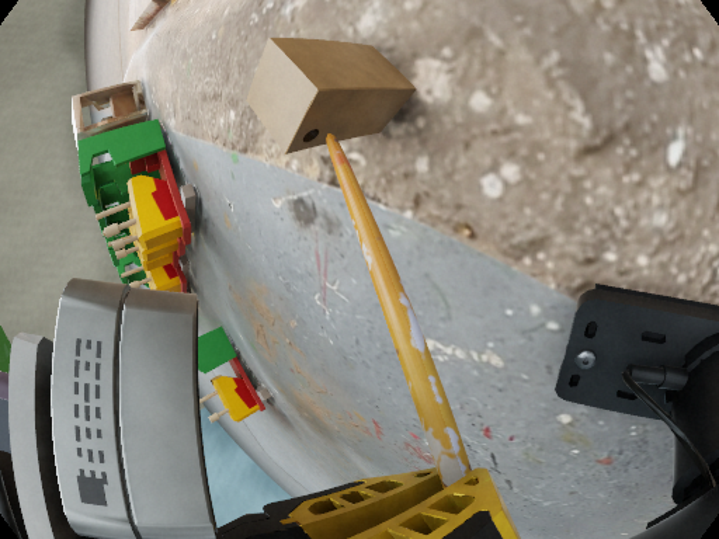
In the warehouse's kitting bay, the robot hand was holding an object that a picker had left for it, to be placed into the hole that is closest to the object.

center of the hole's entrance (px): (311, 135)
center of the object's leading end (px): (329, 134)
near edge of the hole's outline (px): (308, 132)
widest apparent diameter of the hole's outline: 19 px
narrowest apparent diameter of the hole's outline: 9 px
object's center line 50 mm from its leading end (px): (367, 230)
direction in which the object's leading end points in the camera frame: [-0.32, -0.90, 0.28]
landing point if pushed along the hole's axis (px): (322, 126)
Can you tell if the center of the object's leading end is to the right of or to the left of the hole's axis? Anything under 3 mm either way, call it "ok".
right
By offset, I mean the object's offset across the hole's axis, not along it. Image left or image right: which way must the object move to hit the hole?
Image left
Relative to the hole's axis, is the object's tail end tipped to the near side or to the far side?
near side
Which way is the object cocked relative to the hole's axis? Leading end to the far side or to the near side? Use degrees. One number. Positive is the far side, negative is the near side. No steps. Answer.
17
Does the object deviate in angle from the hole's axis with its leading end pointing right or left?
right
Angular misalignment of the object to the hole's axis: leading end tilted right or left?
right
